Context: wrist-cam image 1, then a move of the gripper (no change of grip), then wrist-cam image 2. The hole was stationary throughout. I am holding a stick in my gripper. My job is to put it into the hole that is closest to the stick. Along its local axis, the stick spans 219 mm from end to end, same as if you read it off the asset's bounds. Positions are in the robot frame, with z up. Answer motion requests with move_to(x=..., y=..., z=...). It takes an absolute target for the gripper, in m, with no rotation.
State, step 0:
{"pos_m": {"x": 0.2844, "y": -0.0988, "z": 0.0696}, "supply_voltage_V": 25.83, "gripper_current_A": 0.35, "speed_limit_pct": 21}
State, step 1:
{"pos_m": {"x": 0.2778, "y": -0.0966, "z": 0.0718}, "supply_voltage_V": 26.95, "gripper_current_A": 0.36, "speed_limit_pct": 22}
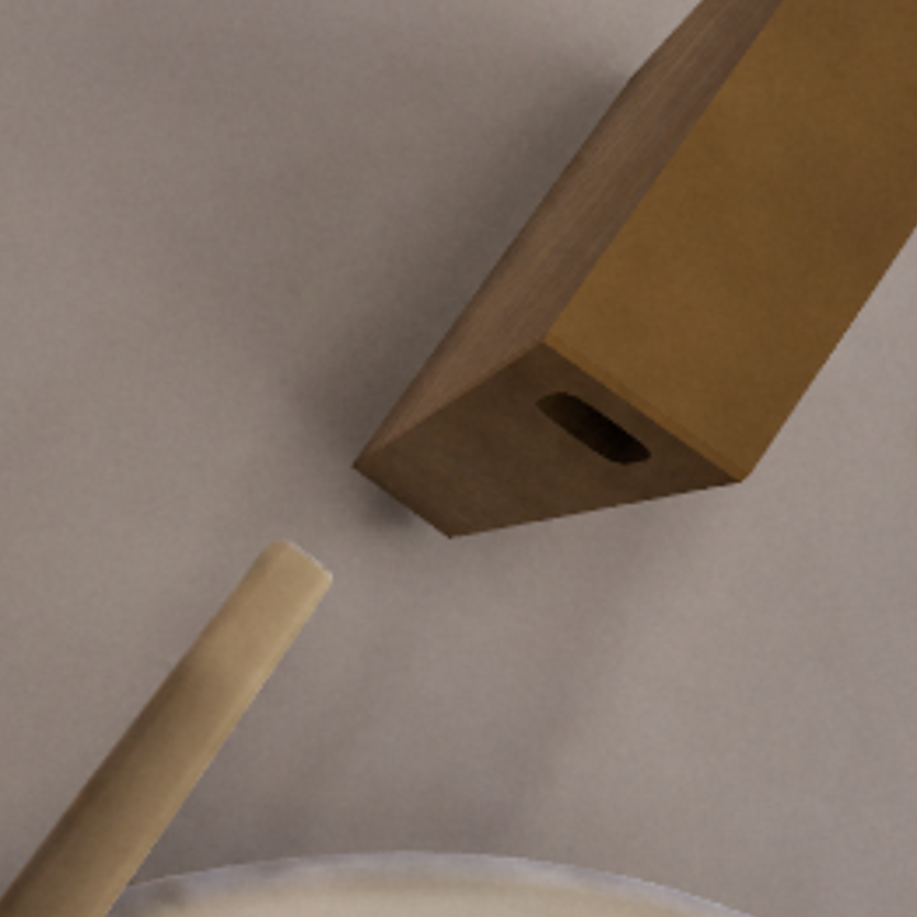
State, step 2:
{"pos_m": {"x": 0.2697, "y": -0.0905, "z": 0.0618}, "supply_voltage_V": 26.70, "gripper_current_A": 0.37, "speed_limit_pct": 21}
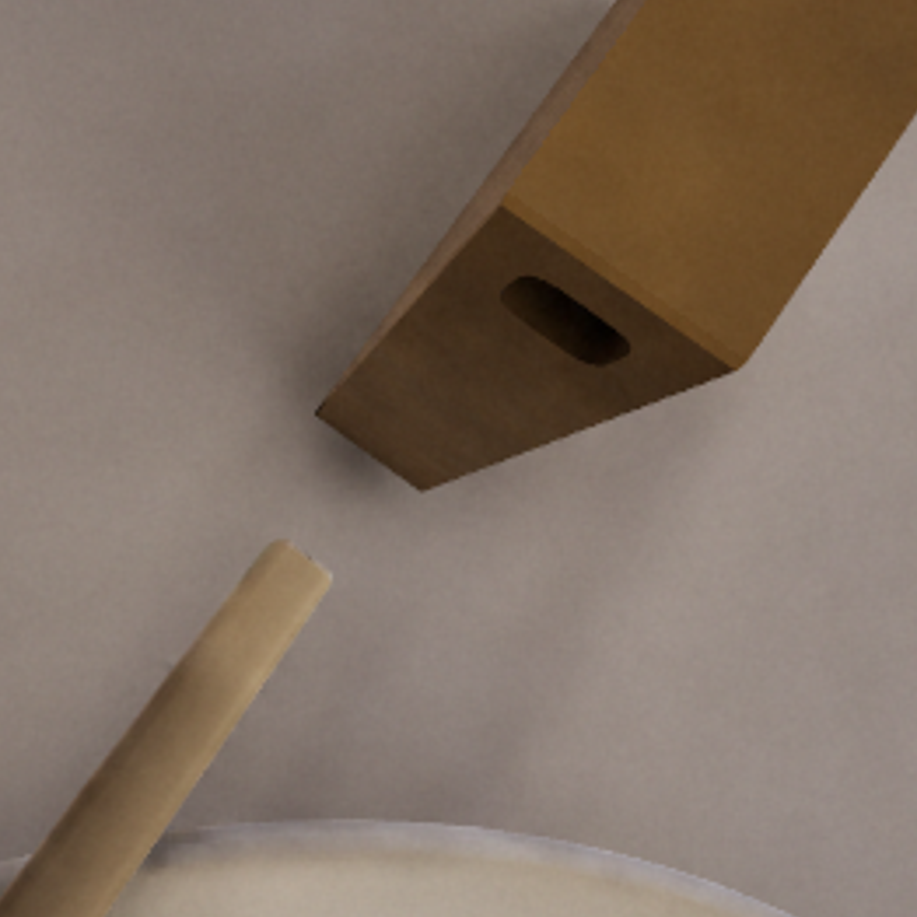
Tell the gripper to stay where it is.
move_to(x=0.2697, y=-0.0905, z=0.0618)

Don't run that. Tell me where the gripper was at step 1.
{"x": 0.2778, "y": -0.0966, "z": 0.0718}
